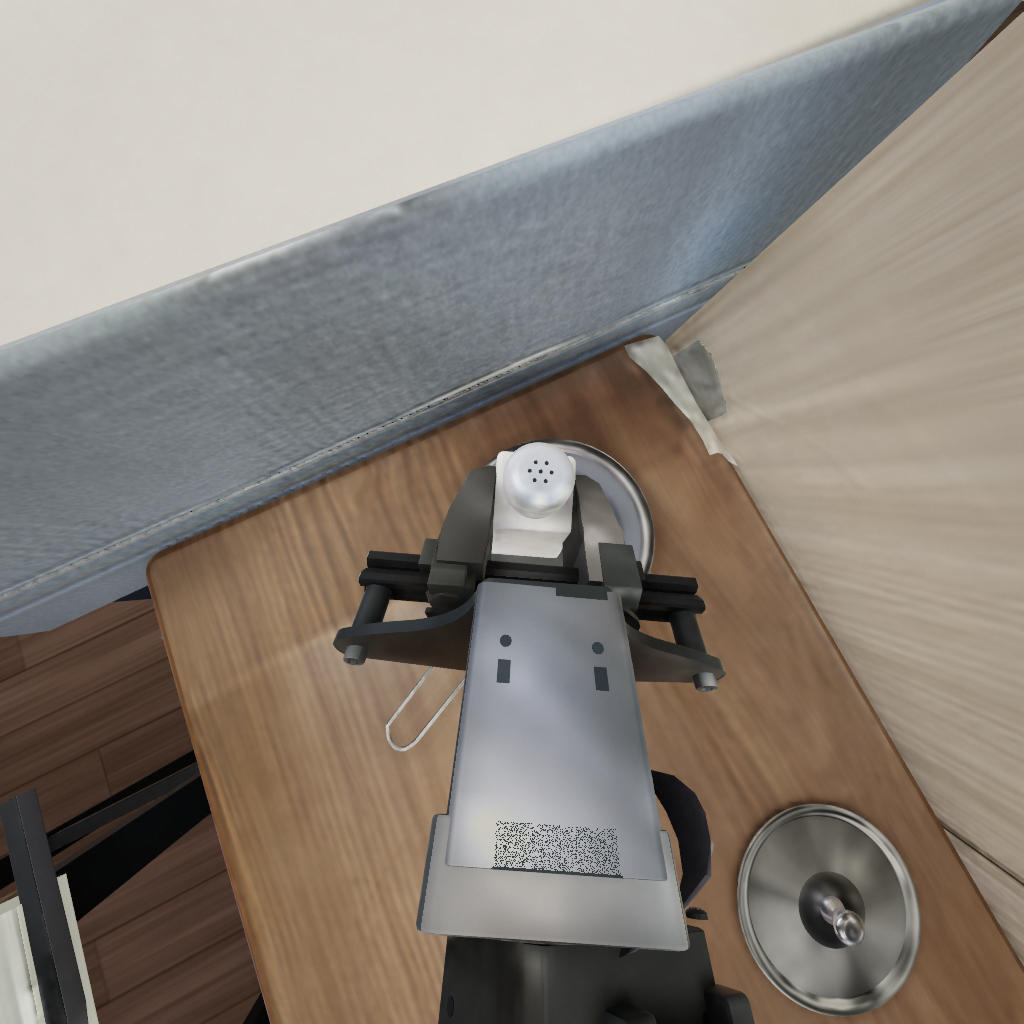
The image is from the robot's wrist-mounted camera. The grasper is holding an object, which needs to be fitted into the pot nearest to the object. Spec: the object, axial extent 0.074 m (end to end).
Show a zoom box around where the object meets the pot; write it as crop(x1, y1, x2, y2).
crop(350, 250, 790, 690)
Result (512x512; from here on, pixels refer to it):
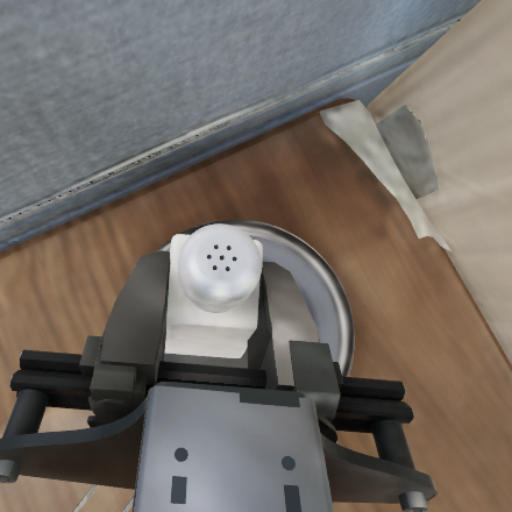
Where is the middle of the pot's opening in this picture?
(237, 330)
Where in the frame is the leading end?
(203, 316)
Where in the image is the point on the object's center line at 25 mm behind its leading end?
(208, 302)
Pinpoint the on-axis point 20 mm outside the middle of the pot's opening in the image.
(244, 325)
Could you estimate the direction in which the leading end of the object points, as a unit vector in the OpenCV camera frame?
[-0.02, 0.23, 0.97]
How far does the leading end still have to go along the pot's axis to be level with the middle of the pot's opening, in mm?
Hard to tell from nearly end-on: roughly 0 to 10 mm. A side view would settle it.
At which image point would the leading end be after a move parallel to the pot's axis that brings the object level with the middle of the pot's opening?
(203, 317)
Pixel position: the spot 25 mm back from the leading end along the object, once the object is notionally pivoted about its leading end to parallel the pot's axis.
(206, 307)
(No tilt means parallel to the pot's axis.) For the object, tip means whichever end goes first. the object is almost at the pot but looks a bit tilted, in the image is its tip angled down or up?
its tip is angled down.
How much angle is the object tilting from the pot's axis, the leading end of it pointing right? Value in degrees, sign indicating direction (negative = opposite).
-1
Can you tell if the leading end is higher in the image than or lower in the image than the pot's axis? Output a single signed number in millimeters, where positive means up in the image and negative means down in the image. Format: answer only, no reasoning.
5.8
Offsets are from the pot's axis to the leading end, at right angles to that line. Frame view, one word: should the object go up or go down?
down
